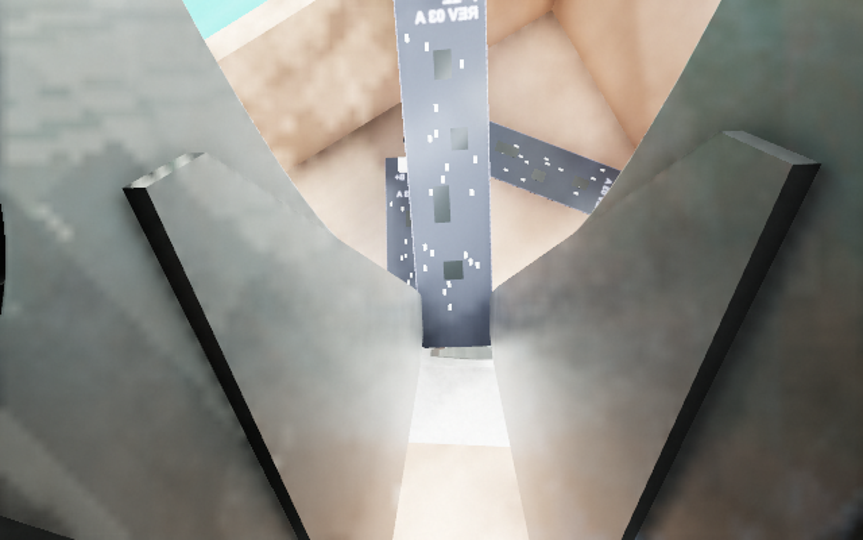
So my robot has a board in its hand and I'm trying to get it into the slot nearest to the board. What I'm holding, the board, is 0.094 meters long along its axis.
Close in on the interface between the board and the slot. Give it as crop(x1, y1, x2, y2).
crop(240, 10, 660, 430)
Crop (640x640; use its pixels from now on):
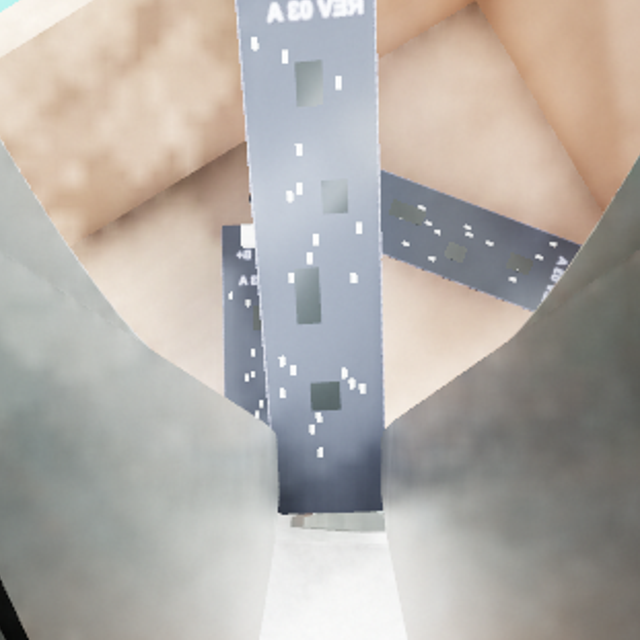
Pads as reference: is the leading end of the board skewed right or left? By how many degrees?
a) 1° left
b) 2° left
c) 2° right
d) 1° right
c
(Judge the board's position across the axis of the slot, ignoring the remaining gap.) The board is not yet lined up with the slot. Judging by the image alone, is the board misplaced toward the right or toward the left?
Toward the left
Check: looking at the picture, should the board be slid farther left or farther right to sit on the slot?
Farther right
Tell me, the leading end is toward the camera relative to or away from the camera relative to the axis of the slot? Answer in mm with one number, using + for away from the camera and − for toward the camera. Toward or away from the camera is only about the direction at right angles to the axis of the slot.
-2.0
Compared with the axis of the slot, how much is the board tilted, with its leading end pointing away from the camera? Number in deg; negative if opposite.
-2
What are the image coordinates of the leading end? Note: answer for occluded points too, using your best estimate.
(331, 512)
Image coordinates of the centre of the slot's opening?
(370, 521)
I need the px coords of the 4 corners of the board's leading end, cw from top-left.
(277, 512), (386, 509), (387, 511), (276, 514)
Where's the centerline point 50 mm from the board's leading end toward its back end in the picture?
(317, 224)
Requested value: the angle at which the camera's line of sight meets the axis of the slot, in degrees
59°
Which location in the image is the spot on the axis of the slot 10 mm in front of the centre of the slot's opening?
(372, 472)
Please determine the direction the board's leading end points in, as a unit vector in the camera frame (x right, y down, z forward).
[0.06, 0.96, 0.29]
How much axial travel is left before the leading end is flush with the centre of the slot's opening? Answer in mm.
2.7 mm
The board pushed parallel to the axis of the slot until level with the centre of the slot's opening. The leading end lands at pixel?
(331, 525)
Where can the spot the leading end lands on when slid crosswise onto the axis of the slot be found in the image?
(370, 508)
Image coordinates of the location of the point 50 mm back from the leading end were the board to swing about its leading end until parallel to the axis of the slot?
(339, 224)
